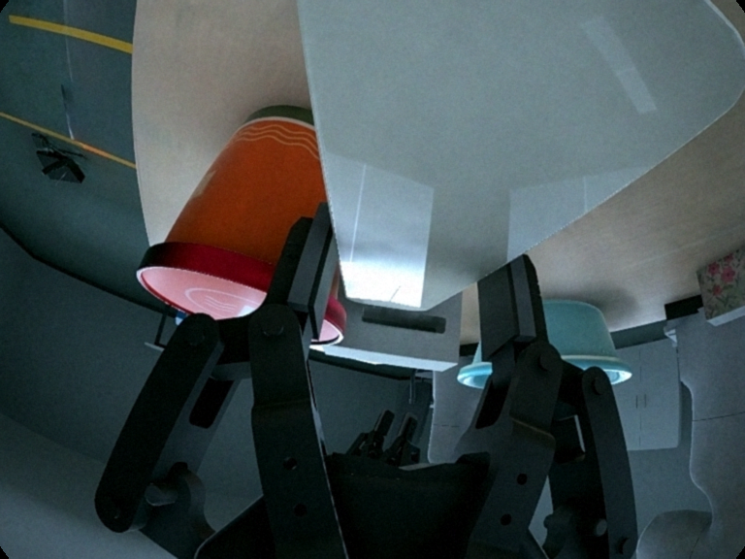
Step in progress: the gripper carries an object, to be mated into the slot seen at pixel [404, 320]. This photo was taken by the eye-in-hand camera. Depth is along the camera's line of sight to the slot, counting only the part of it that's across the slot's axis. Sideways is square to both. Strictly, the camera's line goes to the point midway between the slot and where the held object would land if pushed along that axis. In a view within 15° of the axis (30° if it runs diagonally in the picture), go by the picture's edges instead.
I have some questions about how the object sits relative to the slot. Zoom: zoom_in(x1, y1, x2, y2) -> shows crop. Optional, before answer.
zoom_in(200, 0, 640, 440)
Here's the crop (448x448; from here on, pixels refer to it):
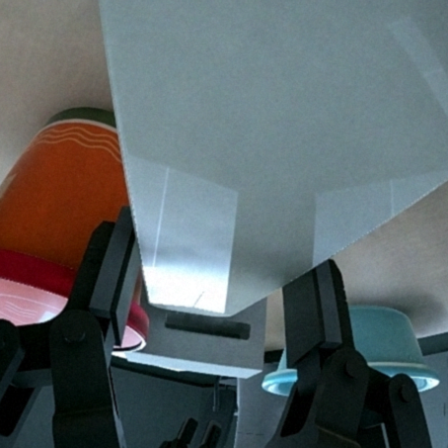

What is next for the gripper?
Swing the object's rear end 4 deg left and 10 deg farther from the camera, pivoting on its leading end. Move the object 15 mm right and 5 mm closer to the camera. Then guide it straight in.

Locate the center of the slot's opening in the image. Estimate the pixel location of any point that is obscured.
(208, 326)

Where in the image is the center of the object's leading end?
(189, 307)

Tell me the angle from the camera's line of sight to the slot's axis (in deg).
18 deg

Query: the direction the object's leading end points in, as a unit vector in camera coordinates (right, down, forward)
[-0.05, 0.22, 0.97]

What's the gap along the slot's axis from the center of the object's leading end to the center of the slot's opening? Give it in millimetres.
4 mm

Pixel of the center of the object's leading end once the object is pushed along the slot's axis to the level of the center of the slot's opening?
(188, 309)

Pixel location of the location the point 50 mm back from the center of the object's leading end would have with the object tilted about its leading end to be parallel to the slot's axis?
(199, 272)

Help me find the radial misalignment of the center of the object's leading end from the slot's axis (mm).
16 mm
